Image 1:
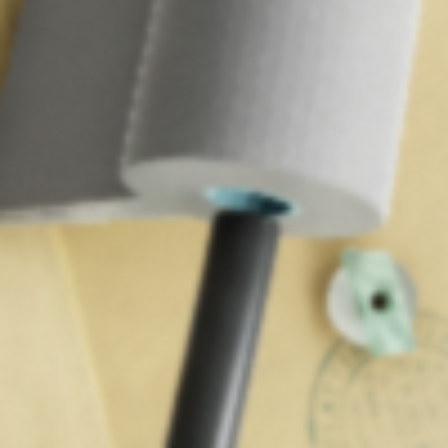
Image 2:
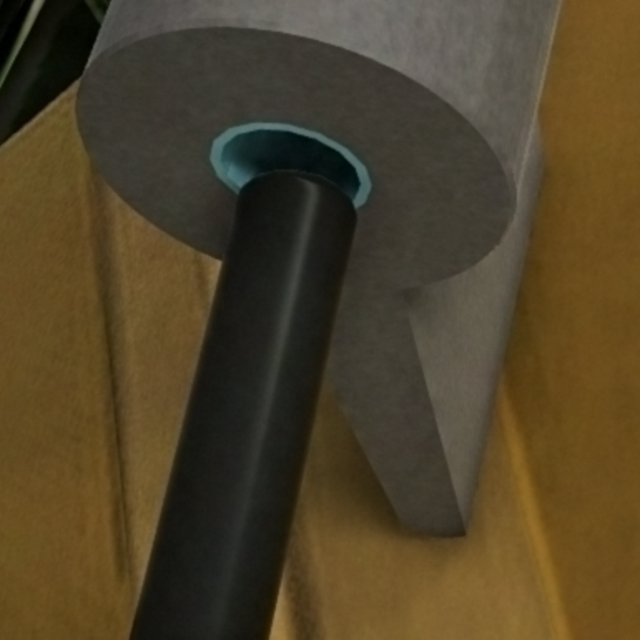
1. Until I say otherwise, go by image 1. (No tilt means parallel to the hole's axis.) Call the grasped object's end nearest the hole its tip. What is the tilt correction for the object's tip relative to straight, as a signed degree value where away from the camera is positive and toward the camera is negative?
+4.1°

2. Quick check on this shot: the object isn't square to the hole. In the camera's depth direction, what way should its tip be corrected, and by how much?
Away from the camera, 4.1°

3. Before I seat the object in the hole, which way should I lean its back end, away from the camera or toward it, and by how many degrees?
Toward the camera, by 4.1 degrees.

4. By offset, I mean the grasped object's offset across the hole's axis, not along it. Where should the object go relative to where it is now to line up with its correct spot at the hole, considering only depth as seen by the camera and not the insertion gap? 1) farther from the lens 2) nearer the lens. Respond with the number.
2
